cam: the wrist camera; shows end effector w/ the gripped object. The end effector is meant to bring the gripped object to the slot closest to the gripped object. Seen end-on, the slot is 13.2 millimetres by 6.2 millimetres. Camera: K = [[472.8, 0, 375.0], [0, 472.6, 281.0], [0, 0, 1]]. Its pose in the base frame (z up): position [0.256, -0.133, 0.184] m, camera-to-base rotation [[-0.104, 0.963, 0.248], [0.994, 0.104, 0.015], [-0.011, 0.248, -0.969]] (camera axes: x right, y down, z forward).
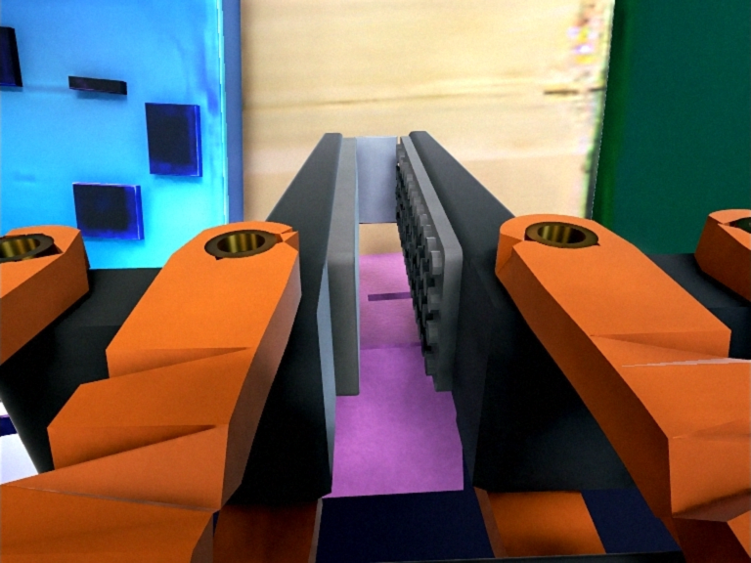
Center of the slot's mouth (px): (392, 296)
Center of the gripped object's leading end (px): (377, 222)
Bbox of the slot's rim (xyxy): [366, 291, 418, 301]
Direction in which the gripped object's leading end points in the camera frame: [0.02, 0.97, 0.24]
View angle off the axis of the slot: 73.8°
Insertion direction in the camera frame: [0.07, 0.97, 0.25]
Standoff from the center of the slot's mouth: 20.2 mm
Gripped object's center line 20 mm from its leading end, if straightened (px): (370, 136)
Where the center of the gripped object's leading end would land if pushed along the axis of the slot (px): (382, 302)
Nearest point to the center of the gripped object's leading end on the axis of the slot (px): (387, 219)

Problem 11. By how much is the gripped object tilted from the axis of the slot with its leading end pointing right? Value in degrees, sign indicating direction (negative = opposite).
-3.1

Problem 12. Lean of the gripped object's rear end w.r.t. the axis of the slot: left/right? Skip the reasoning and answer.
Right

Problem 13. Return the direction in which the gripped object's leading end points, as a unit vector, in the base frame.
[0.99, 0.12, 0.00]

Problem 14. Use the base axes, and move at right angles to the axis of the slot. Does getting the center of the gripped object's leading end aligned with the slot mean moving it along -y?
No

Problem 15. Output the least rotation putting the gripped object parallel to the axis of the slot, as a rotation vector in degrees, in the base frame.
[0, 0, 3]

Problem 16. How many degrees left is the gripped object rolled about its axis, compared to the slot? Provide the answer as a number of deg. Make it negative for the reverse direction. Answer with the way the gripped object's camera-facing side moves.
-3.2

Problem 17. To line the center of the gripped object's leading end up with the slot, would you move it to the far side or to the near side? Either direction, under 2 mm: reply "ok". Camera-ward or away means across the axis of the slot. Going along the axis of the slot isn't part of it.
Far side

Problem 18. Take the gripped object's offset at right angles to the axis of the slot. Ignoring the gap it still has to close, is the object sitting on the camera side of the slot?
Yes
